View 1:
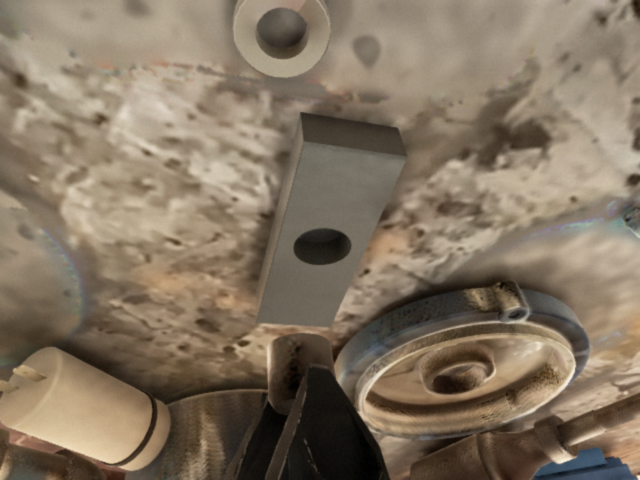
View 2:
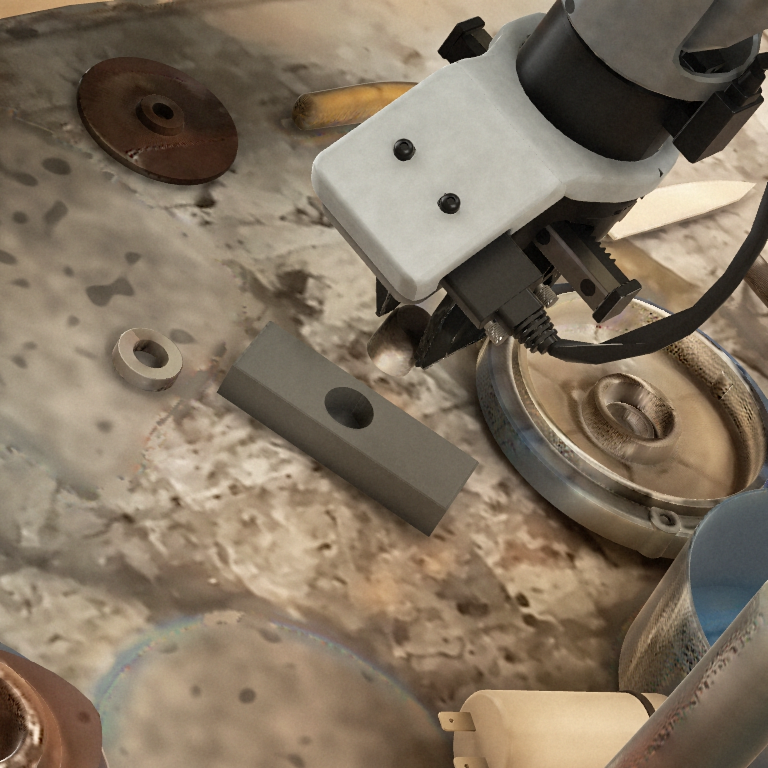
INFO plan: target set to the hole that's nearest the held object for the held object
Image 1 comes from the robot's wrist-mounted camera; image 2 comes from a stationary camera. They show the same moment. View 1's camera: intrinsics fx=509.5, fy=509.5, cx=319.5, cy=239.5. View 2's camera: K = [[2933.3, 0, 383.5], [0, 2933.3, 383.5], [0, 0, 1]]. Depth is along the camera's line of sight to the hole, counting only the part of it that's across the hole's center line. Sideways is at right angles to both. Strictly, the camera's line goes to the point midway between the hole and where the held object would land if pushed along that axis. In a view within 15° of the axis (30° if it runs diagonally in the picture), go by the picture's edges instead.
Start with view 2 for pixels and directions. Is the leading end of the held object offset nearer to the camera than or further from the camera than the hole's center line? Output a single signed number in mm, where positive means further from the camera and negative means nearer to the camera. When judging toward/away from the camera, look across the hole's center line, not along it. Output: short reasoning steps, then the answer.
View 2: leading end at [389, 355], hole at [349, 407]
View 1: leading end at [299, 347], hole at [322, 247]
Let g be the gap along the axis, d the offset away from view 2's camera, and s the offset to the right in view 2
s ≈ 2.1 mm
In view 2 it looks 20.6 mm out along the axis: 0.76 g + 0.65 d = 20.6
In view 1 it looks -9.5 mm across the axis (right is positive): 0.97 d - 0.26 s = -9.5
Solving: g = 35.0 mm, d = -9.2 mm
Answer: -9.2

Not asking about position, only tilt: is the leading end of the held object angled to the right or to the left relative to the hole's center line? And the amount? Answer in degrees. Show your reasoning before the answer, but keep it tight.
Leading end at [389, 355]
10 mm back along its center line: [405, 335]
If it were straight, that would be at [402, 334]
The difference has a component of 3.4 px to the right
At about 3.21 px/mm, that's 3.4 / 3.21 = 1.1 mm
Its tail end leans asin(1.1 / 10) = 6° that way, so its leading end points to the left
Answer: left, 6°
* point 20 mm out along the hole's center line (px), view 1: [328, 298]
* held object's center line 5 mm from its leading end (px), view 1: [300, 364]
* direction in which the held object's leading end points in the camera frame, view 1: [-0.09, -0.80, 0.60]
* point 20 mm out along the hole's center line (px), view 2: [374, 367]
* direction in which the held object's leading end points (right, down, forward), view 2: [-0.50, 0.60, 0.62]
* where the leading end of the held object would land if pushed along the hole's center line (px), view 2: [345, 426]
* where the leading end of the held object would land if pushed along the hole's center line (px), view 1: [292, 250]
